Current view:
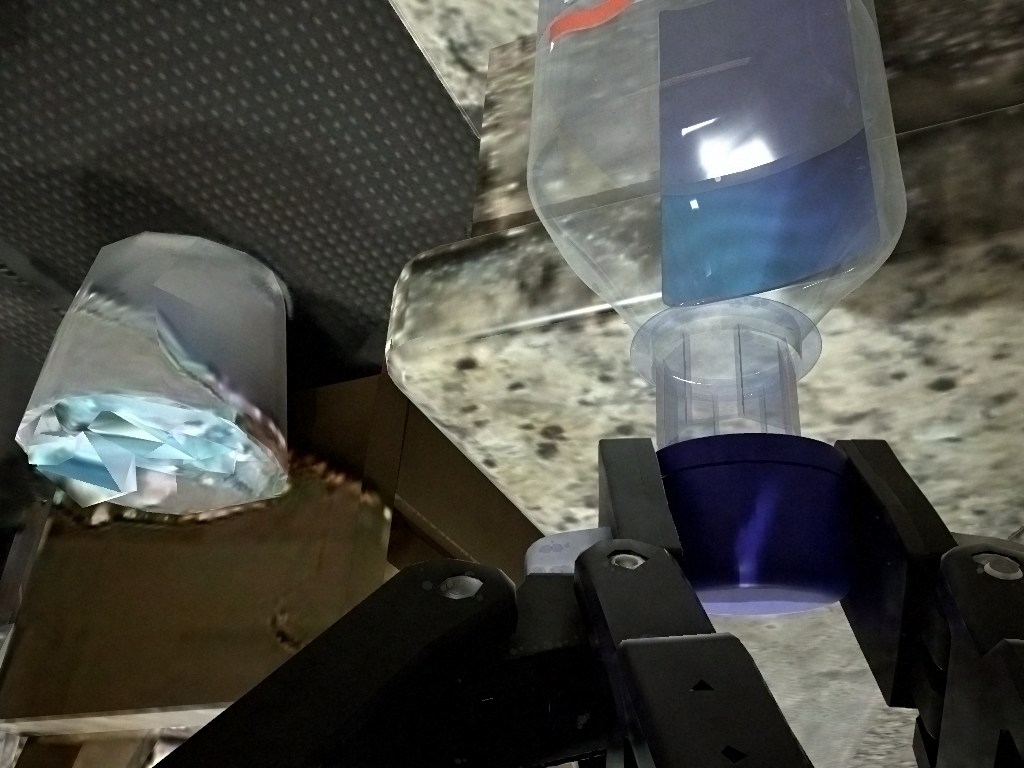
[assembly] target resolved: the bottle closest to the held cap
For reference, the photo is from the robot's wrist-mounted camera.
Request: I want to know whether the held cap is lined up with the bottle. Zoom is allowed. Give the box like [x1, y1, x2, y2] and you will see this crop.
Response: [540, 220, 990, 670]
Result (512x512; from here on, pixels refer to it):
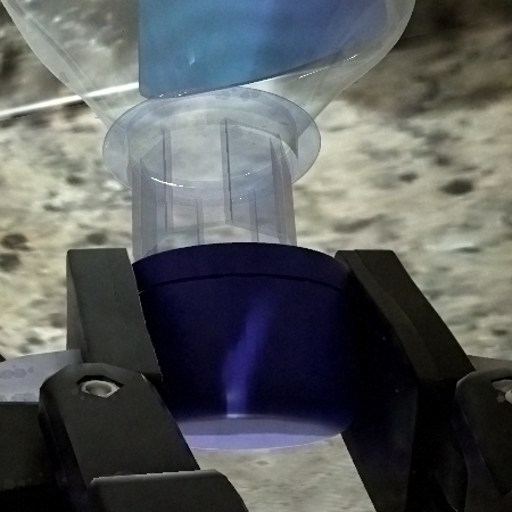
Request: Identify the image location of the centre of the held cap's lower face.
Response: (230, 277)
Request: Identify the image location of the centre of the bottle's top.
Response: (215, 260)
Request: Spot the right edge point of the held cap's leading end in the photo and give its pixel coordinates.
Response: (346, 273)
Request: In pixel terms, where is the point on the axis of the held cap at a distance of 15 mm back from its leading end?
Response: (236, 390)
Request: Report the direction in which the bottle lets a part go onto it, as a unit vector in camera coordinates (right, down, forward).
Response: [0.06, -0.85, 0.52]
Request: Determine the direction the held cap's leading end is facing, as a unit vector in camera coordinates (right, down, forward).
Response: [0.03, -0.93, 0.36]
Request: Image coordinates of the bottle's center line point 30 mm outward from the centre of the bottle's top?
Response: (225, 460)
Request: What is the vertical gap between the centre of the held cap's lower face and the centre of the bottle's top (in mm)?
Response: 10.2 mm
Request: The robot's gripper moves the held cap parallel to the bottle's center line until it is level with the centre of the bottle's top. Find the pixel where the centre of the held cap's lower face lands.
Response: (227, 210)
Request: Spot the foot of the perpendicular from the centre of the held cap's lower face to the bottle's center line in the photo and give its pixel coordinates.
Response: (218, 324)
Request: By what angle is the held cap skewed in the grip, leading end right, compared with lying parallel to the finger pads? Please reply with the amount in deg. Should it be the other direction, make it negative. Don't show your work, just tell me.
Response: 0.8
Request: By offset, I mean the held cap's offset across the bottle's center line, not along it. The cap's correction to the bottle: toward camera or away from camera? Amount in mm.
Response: Away from camera, 14.3 mm.
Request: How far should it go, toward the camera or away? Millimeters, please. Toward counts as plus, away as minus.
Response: -14.3 mm
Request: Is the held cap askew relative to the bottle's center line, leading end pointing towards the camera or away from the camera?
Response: Towards
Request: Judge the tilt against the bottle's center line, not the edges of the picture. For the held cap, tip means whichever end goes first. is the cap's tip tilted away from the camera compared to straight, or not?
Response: no
